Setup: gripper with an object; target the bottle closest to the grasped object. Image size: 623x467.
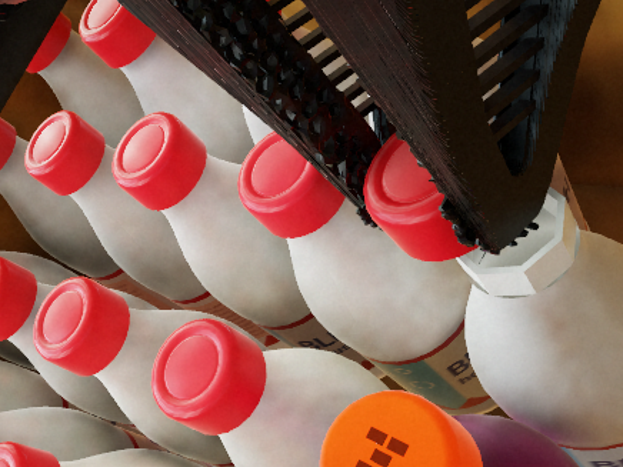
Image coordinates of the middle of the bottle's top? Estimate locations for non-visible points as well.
[504, 224]
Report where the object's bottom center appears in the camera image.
[453, 201]
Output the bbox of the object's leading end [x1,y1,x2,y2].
[393, 143, 522, 261]
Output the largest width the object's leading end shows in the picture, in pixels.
146 px
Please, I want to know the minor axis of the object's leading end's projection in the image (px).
96 px
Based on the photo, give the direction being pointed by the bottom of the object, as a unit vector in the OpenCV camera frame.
[0.66, 0.43, 0.61]
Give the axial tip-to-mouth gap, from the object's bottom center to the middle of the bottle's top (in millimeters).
3.1 mm
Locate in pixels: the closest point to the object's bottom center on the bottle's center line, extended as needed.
[500, 217]
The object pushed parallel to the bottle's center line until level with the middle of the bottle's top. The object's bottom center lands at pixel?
[458, 209]
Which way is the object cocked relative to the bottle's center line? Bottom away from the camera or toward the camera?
toward
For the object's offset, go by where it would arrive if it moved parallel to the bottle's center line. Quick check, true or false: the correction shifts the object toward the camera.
True
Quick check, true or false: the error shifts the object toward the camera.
False
